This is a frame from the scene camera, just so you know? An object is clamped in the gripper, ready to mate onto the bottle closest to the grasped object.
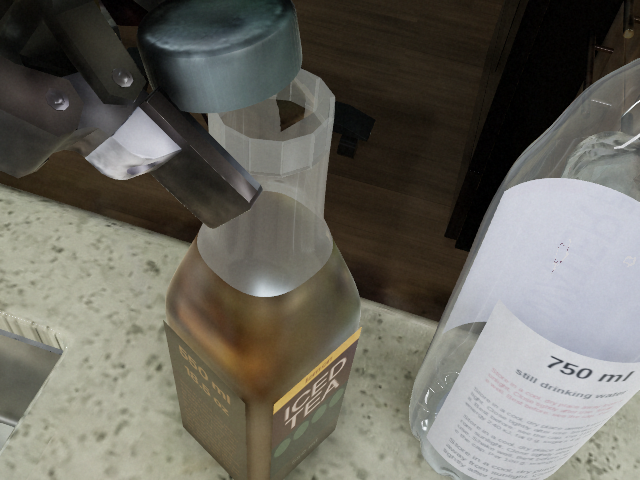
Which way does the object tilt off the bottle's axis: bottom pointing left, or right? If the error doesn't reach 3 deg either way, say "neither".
Right

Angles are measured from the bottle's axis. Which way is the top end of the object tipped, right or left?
It's tipped left.

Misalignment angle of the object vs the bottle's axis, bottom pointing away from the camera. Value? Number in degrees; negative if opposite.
-6

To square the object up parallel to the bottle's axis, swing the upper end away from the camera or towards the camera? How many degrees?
Towards, 6 deg

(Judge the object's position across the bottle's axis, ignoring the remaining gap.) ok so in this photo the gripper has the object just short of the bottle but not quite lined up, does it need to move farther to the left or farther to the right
farther to the right

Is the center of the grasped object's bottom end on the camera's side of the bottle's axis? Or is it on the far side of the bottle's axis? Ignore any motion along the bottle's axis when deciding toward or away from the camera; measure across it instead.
Far side

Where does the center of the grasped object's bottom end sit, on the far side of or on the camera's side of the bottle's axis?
Far side

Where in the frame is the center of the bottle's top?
(272,101)

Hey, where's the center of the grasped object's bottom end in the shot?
(226,69)

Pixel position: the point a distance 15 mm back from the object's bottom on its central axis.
(213,17)

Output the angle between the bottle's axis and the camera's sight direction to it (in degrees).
51 deg

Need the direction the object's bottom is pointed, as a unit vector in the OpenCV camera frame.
[0.12, 0.69, 0.71]

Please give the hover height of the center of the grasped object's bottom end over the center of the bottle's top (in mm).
7 mm

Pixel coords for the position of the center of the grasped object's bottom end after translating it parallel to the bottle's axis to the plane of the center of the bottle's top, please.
(227,91)

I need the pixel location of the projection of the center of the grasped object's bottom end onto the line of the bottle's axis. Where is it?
(273,79)
